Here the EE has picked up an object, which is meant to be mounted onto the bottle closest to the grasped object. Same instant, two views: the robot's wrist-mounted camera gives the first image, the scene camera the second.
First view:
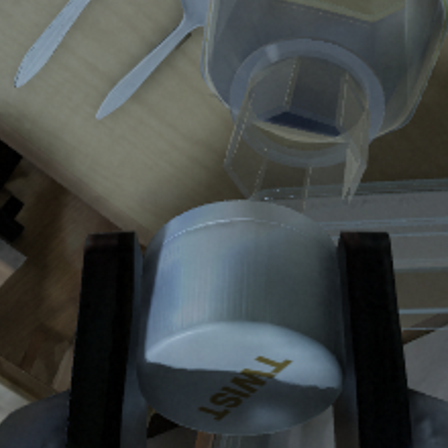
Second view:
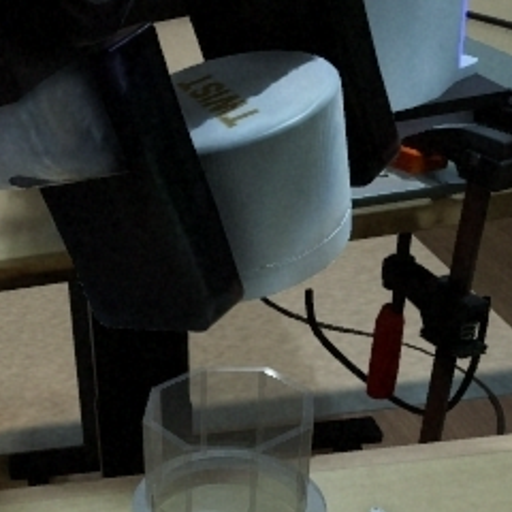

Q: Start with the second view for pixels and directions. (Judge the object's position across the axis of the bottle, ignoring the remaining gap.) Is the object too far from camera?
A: Yes
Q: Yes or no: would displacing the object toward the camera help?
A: Yes
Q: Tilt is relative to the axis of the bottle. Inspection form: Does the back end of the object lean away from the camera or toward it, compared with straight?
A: The back end leans 8° toward the camera.
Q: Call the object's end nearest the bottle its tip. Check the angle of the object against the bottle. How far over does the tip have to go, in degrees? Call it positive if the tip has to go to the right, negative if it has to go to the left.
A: -6°
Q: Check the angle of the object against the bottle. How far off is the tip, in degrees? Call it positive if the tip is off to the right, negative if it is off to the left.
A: +6°
